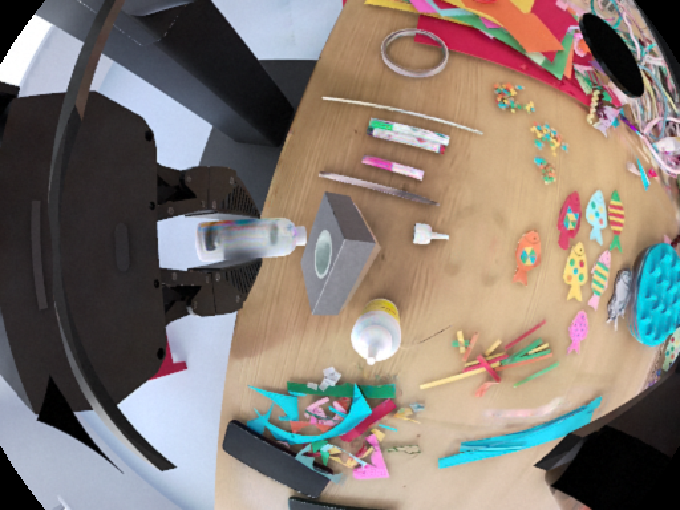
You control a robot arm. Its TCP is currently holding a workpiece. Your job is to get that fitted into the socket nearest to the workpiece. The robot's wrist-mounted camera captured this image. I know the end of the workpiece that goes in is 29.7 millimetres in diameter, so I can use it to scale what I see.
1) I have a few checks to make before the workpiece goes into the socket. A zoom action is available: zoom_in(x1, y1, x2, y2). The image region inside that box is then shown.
zoom_in(140, 160, 330, 350)
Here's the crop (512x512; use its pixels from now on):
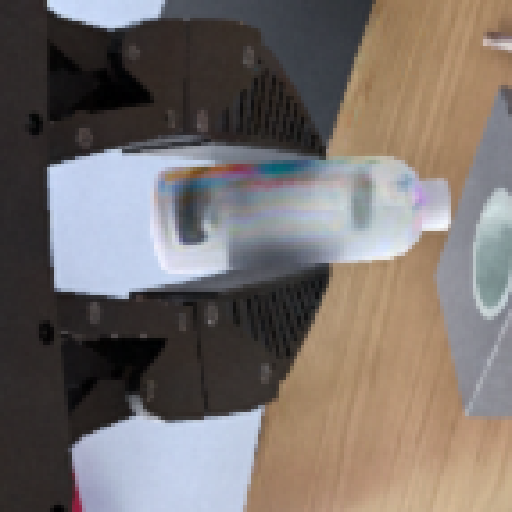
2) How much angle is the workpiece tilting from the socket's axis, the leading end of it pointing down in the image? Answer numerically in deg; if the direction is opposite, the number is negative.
-9
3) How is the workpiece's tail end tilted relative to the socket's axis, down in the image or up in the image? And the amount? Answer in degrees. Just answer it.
down, 9 degrees
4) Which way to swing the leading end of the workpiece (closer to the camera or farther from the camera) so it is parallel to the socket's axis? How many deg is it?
farther, 3 degrees
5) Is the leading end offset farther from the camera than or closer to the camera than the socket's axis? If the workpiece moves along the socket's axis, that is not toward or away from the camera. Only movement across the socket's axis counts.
farther
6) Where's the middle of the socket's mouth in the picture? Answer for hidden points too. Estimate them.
[493, 253]
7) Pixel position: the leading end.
[444, 204]
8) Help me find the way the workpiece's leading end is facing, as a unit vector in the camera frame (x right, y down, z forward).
[0.94, -0.07, 0.34]
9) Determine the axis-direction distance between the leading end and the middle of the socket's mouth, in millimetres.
12.7 mm
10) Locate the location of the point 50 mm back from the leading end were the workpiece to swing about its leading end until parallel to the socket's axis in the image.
[281, 185]
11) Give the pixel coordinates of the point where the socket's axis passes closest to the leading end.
[452, 249]
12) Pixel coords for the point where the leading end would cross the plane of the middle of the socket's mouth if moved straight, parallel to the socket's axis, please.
[483, 209]
